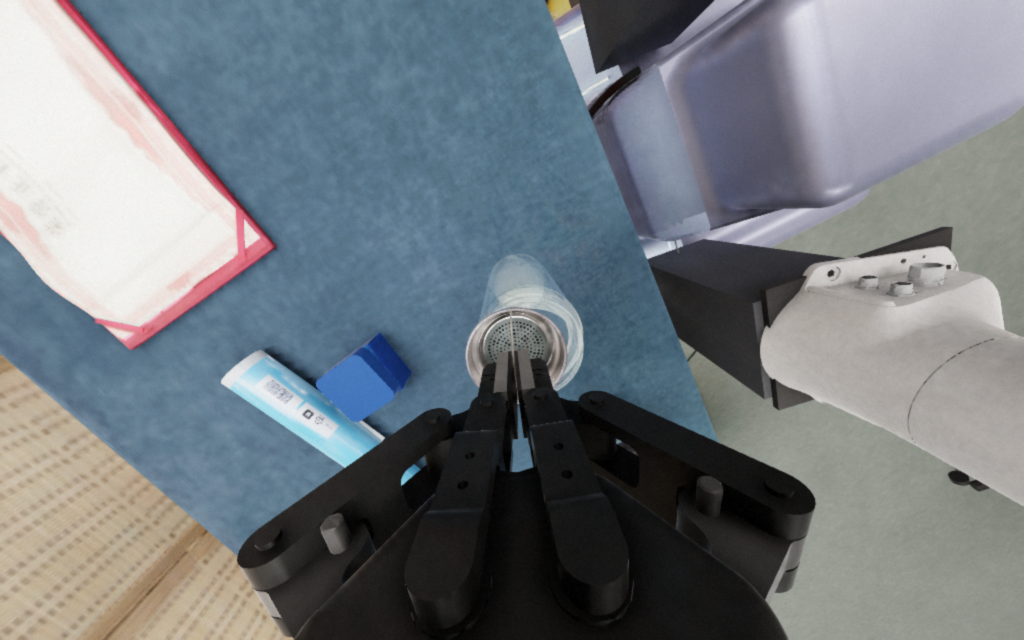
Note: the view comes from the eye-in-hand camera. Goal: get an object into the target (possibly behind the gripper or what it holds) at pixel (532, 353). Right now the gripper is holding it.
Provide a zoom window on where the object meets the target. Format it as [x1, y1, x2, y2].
[410, 270, 620, 480]
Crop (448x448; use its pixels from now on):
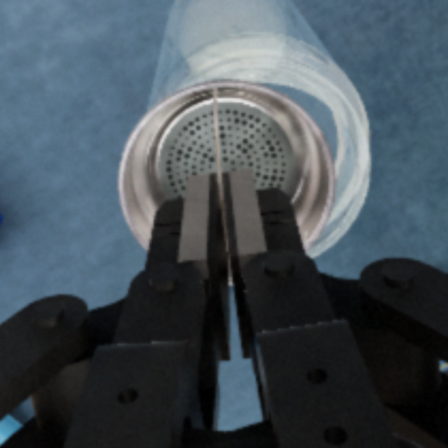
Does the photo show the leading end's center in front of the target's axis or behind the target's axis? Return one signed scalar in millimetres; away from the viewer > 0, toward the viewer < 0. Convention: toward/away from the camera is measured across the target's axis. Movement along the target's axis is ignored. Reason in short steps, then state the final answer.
Leading end at (226, 166), target at (261, 177)
Gap along the axis ≈ 4.4 mm
Pushed straight in, it lands at (225, 160)
Its miss has a component of 22.7 px toward the viewer
Scale that way ≈ 3.45 px/mm
Offset = 22.7 / 3.45 = 6.6 mm
Answer: -6.6
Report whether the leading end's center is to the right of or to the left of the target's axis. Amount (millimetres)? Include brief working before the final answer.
Leading end at (226, 166), target at (261, 177)
Gap along the axis ≈ 4.4 mm
Pushed straight in, it lands at (225, 160)
Its miss has a component of 32.7 px to the left
Scale that way ≈ 3.76 px/mm
Offset = 32.7 / 3.76 = 8.7 mm
Answer: left, 8.7 mm
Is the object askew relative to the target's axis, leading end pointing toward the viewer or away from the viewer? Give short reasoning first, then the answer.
If it were straight, the object would be seen about 24° from end-on
It's seen about 19° from end-on
Its rear end leans 24 - 19 = 5° toward the viewer, so its leading end points away from the viewer
Answer: away
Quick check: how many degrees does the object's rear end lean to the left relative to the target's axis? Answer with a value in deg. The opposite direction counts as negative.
1
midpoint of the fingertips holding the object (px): (225, 224)
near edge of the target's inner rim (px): (247, 84)
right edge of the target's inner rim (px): (358, 161)
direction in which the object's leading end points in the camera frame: [0.00, -0.24, 0.97]
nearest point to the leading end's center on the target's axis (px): (262, 184)
